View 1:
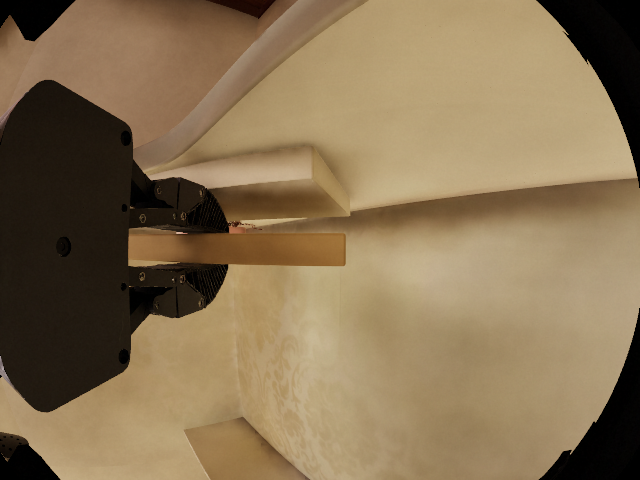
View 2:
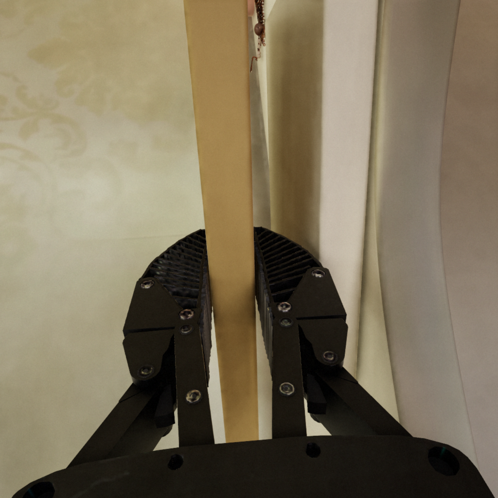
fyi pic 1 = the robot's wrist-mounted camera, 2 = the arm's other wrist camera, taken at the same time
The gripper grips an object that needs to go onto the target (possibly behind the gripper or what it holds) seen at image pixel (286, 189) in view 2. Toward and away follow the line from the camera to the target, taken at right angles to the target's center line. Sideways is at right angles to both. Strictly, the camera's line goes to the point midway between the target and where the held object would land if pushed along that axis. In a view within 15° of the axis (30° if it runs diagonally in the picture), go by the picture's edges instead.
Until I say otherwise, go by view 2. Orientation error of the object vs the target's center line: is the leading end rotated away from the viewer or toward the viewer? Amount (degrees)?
Toward, 1°

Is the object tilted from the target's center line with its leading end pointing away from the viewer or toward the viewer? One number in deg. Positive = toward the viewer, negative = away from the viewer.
1

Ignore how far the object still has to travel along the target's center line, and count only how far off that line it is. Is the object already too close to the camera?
Yes

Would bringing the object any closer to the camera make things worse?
Yes

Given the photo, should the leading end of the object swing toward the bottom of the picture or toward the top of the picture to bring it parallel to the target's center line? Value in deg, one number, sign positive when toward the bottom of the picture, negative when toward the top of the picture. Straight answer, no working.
-1

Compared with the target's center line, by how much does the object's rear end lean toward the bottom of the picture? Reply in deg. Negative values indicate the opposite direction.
-1

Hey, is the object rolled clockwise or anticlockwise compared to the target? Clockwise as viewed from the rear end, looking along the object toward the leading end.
Clockwise

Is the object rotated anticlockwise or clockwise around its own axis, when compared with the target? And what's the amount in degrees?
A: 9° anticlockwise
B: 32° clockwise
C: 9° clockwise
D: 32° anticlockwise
C

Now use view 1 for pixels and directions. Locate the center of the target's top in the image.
[226, 210]

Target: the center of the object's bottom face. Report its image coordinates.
[227, 238]

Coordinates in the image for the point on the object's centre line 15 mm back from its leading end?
[227, 255]

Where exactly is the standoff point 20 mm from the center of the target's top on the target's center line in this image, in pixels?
[225, 231]

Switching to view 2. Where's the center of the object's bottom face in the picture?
[244, 213]

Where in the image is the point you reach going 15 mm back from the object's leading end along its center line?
[218, 215]

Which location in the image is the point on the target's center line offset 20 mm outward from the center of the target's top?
[253, 191]

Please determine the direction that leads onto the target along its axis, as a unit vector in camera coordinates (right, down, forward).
[1.00, -0.07, 0.06]

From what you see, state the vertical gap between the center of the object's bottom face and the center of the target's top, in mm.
27.5 mm

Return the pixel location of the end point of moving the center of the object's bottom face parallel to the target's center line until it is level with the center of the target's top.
[290, 210]

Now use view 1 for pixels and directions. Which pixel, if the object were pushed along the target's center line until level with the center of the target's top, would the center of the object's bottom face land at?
[228, 207]
